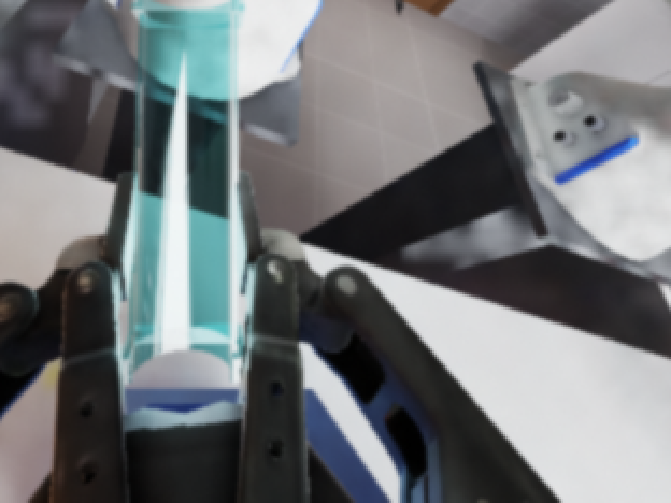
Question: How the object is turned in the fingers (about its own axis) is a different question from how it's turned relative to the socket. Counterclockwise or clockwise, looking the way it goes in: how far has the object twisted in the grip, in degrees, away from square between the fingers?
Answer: clockwise, 6 degrees
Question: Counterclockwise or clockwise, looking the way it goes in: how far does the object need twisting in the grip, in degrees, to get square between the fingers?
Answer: counterclockwise, 6 degrees
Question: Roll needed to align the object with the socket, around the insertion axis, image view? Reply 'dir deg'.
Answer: ccw 16
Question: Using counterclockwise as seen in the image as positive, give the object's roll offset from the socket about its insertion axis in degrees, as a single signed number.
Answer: -16
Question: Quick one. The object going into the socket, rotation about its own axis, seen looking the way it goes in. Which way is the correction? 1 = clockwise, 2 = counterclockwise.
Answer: 2
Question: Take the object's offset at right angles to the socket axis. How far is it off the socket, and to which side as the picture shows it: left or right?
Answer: 15.3 mm to the left
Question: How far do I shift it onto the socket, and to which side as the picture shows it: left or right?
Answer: 15.3 mm to the right
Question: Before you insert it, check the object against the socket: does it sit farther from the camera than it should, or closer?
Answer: Farther
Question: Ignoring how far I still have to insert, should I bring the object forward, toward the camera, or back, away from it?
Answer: I should bring it forward.
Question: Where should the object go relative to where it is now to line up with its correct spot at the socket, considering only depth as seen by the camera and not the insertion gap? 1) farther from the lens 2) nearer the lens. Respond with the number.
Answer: 2
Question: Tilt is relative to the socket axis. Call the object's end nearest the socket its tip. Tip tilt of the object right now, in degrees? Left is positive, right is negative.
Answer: -11°
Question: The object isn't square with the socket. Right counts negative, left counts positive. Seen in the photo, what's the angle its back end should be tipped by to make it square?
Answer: -11°
